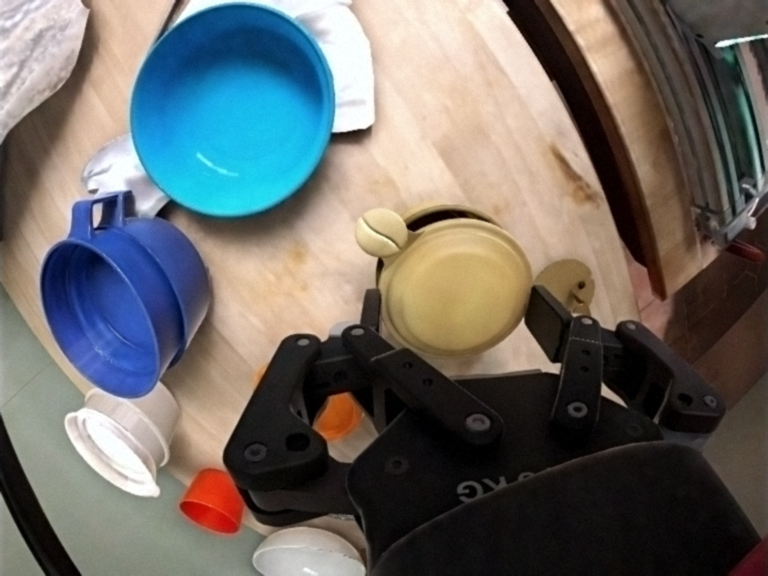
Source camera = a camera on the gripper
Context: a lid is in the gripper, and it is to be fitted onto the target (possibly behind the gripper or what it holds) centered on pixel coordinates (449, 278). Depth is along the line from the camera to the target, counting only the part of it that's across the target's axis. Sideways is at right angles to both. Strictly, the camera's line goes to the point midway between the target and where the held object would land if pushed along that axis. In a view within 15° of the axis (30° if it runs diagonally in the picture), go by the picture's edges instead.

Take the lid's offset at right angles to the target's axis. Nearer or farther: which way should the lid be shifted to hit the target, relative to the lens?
Nearer
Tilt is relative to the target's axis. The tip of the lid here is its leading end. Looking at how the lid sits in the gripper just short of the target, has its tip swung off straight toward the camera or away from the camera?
Its tip has swung 4° toward the camera.
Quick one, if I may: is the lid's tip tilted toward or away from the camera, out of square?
Toward
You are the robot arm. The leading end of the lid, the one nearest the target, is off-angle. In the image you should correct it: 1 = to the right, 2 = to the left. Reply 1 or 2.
2
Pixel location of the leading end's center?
(457,295)
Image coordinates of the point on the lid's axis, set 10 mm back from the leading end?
(461,306)
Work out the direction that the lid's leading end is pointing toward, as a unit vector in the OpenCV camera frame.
[0.01, -0.48, 0.88]
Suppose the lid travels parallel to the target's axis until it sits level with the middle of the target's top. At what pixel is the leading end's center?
(454,290)
